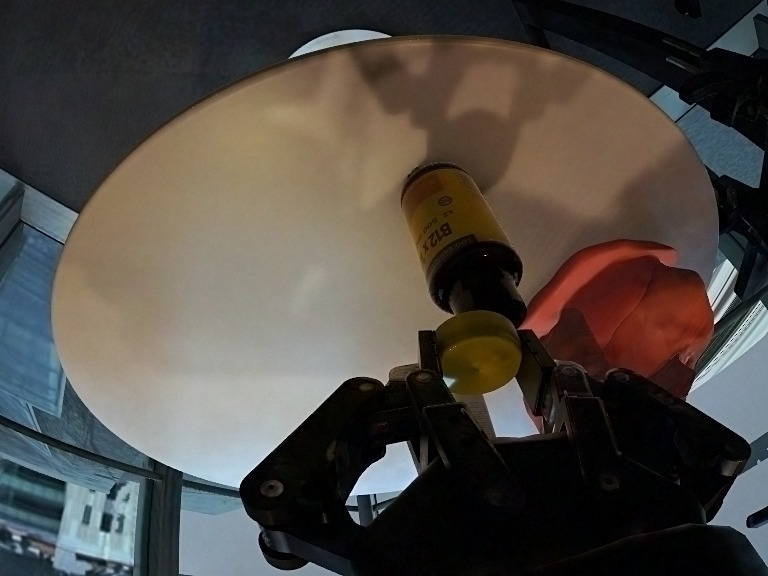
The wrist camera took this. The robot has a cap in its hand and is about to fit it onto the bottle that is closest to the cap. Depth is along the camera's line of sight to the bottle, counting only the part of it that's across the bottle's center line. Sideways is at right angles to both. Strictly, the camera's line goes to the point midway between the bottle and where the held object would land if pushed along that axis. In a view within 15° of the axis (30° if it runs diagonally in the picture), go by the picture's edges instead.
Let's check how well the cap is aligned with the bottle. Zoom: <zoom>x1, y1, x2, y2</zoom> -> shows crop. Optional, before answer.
<zoom>350, 240, 570, 460</zoom>
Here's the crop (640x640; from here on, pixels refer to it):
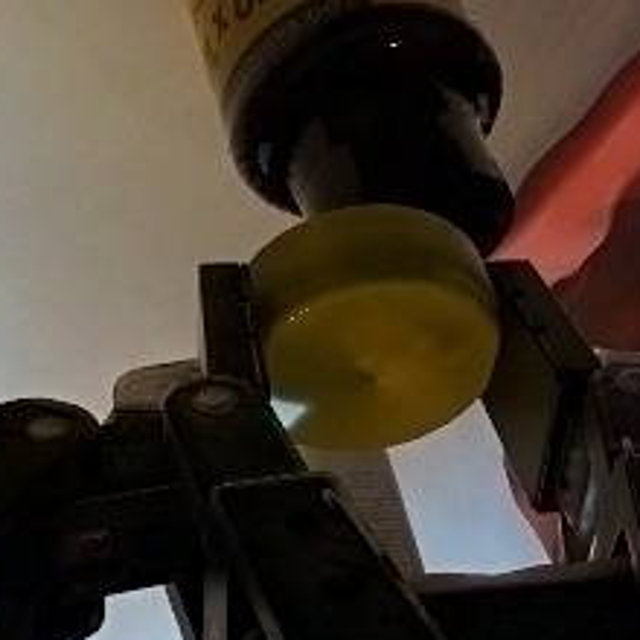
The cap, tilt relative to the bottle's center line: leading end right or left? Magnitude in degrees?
4° right
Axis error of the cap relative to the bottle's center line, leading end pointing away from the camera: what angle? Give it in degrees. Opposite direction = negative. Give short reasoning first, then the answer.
If it were straight, the cap would be seen about 60° from end-on
It's seen about 47° from end-on
Its back end leans 60 - 47 = 13° towards the camera, so its leading end points away from the camera
Final answer: 13
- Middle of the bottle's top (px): (421, 240)
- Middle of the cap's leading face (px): (359, 303)
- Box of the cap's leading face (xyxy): [230, 204, 485, 388]
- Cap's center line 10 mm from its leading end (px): (369, 351)
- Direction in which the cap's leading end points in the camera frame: [0.02, -0.60, 0.80]
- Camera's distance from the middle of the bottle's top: 18.1 cm
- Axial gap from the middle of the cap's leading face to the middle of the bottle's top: 7.9 mm
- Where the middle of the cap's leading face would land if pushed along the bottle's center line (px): (345, 262)
